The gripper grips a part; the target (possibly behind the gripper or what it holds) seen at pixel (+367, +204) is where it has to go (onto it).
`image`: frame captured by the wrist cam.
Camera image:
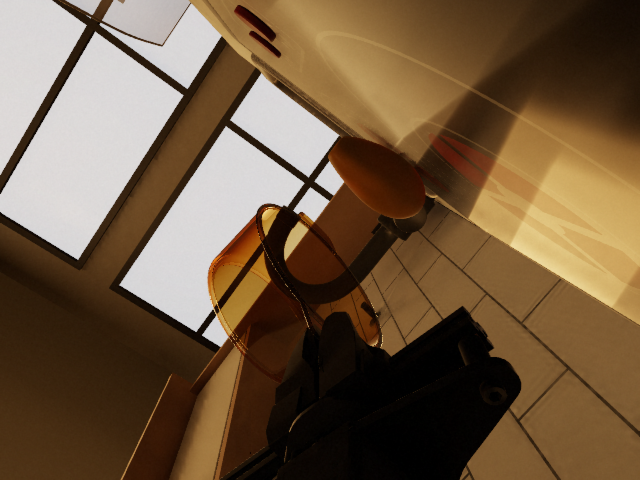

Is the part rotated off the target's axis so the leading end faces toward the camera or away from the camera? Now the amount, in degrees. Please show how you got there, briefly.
Leading end at (324,273)
30 mm back along its center line: (277,310)
If it were straight, that would be at (286,321)
The difference has a component of 1.7 px away from the camera
At about 0.75 px/mm, that's 1.7 / 0.75 = 2.3 mm
Its back end leans asin(2.3 / 30) = 4° that way, so its leading end points toward the camera
Final answer: 4° toward
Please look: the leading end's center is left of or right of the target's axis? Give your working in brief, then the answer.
Leading end at (324,273), target at (367,204)
Gap along the axis ≈ 37.3 mm
Pushed straight on, it lands at (373,209)
Its miss has a component of 7.3 px right
Scale that way ≈ 2.22 px/mm
Offset = 7.3 / 2.22 = 3.3 mm
Final answer: right
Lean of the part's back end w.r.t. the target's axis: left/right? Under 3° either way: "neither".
left
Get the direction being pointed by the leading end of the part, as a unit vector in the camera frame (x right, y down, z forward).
[0.74, -0.62, -0.26]
